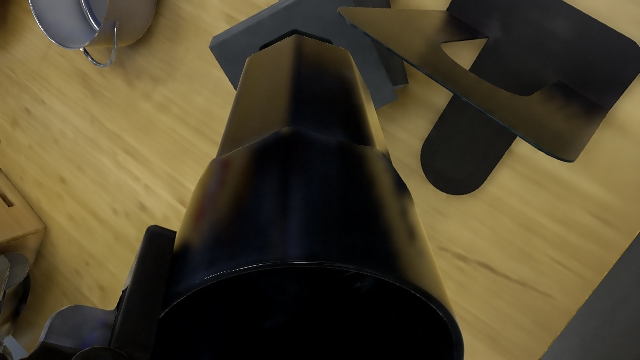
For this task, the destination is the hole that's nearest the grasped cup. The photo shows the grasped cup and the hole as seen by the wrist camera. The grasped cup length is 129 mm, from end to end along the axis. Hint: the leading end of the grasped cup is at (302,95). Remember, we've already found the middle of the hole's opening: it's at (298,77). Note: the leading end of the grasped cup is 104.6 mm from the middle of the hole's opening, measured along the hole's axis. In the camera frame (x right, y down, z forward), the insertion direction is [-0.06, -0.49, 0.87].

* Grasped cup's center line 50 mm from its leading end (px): (301,168)
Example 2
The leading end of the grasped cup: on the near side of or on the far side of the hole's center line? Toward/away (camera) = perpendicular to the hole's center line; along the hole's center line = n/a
Near side
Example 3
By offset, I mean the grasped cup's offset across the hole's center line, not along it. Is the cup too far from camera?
No
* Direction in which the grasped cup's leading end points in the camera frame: [-0.02, -0.63, 0.78]
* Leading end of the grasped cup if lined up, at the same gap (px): (304,154)
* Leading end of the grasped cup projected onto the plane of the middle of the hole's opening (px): (296,32)
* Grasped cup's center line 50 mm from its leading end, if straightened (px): (306,147)
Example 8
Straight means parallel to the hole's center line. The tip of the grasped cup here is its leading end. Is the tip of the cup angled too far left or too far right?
Too far right
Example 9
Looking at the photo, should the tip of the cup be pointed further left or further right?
It should be pointed further left.
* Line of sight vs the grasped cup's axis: 30°
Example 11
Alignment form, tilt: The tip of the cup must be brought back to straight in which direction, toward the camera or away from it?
The tip must be brought back 9° away from the camera.
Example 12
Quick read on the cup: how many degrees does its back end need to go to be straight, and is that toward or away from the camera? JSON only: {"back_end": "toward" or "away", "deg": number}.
{"back_end": "toward", "deg": 9}
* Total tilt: 10°
